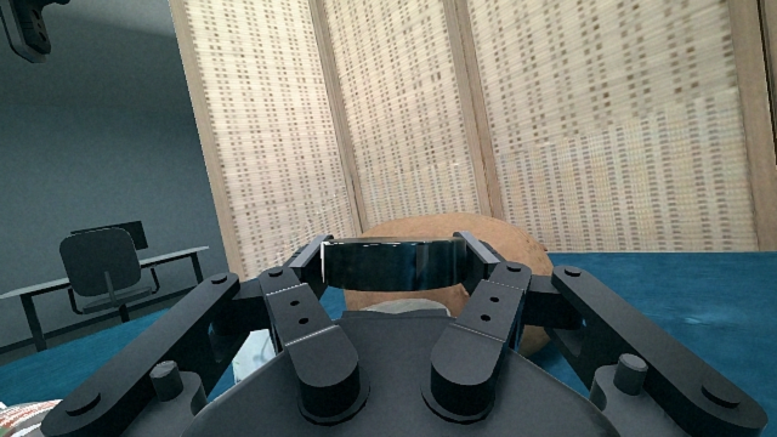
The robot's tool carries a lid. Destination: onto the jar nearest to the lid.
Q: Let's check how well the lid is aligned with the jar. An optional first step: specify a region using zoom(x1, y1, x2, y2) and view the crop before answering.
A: zoom(250, 137, 550, 437)
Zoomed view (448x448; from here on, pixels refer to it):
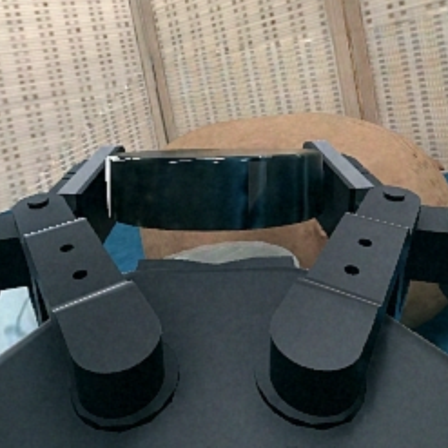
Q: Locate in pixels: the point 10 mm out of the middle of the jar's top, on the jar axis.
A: (195, 246)
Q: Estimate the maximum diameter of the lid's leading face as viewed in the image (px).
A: 217 px
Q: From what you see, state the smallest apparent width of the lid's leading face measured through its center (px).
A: 38 px
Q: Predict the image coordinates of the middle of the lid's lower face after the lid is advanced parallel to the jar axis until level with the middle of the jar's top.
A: (227, 265)
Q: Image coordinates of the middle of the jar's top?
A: (202, 278)
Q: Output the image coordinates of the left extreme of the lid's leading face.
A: (108, 211)
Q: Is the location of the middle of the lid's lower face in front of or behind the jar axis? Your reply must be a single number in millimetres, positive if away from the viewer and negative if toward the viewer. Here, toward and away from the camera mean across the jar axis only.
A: 5.0
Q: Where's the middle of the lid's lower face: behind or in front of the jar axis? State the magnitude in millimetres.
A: behind, 5.0 mm
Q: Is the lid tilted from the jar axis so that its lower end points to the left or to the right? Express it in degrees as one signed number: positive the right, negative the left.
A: -11
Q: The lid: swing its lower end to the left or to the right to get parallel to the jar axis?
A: right
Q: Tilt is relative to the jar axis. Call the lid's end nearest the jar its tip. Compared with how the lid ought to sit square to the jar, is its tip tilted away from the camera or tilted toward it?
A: Toward it
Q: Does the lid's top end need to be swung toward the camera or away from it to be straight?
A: The top end needs to be swung toward the camera.
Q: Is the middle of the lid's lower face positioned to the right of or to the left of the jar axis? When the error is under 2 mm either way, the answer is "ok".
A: right
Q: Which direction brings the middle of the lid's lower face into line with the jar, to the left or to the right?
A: left
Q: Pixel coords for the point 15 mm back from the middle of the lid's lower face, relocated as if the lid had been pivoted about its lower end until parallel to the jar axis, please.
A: (204, 160)
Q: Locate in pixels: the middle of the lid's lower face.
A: (215, 208)
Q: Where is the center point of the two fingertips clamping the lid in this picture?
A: (214, 167)
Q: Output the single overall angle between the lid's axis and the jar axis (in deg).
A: 12°
